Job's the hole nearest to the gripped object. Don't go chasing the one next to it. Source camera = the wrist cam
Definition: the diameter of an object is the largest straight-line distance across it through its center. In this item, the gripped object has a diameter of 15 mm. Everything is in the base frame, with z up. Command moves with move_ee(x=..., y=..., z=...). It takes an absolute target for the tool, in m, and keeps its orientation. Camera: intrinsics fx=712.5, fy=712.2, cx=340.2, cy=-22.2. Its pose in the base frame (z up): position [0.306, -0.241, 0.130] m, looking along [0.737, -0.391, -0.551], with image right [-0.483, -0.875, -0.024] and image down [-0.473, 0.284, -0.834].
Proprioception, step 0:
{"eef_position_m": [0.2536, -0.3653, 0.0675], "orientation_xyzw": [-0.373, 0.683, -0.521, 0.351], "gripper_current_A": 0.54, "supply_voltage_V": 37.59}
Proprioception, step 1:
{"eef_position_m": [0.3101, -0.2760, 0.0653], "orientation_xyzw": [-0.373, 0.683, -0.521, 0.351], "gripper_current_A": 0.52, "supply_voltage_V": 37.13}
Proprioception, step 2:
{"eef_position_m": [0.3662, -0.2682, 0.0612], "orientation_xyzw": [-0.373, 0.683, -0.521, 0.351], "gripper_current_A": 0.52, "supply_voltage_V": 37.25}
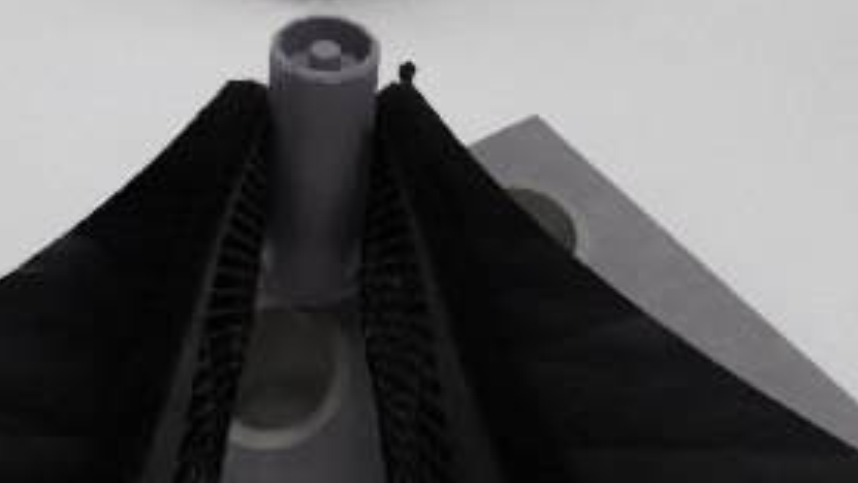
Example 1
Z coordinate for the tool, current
0.0612
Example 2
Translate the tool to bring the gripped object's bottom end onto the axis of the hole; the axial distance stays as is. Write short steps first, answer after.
Now at [0.3662, -0.2682, 0.0612]
Move by [-0.0057, 0.0091, 0.0000]
x: 0.3662 - 0.0057 = 0.3605
y: -0.2682 + 0.0091 = -0.2591
z: 0.0612 + 0.0000 = 0.0612
Final answer: move_ee(x=0.3605, y=-0.2591, z=0.0612)
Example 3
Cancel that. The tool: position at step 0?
[0.2536, -0.3653, 0.0675]
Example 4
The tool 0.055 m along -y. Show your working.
Now at [0.3662, -0.2682, 0.0612]
Move by [0.0000, -0.0550, 0.0000]
x: 0.3662 + 0.0000 = 0.3662
y: -0.2682 - 0.0550 = -0.3232
z: 0.0612 + 0.0000 = 0.0612
Final answer: move_ee(x=0.3662, y=-0.3232, z=0.0612)
